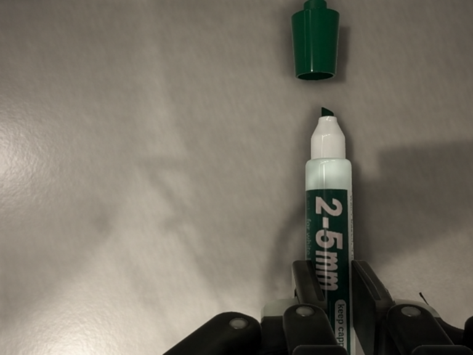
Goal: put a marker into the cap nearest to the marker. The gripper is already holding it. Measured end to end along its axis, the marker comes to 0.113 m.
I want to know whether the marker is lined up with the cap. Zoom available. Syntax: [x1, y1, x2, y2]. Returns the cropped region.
[240, 30, 380, 170]
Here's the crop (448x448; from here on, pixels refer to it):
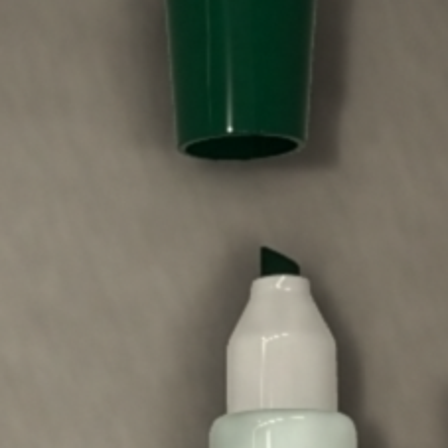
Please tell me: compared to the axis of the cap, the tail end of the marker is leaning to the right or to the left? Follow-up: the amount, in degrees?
0 degrees
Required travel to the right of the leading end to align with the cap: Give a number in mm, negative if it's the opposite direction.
-3.7
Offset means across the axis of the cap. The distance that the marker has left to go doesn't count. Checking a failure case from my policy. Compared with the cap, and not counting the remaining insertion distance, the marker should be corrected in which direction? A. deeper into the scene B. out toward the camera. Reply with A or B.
B
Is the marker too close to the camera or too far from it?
Too far
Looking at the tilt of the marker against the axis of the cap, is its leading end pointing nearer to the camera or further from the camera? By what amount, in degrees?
Further, 8 degrees
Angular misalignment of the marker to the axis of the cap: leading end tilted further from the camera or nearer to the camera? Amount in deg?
Further, 8 degrees
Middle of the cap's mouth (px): (240, 147)
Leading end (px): (271, 245)
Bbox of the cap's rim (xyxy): [184, 134, 297, 159]
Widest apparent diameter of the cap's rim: 113 px
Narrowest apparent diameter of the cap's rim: 24 px
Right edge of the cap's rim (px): (298, 145)
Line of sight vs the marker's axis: 74 degrees
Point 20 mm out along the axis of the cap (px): (241, 314)
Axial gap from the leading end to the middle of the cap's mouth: 11.2 mm
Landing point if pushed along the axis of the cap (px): (271, 154)
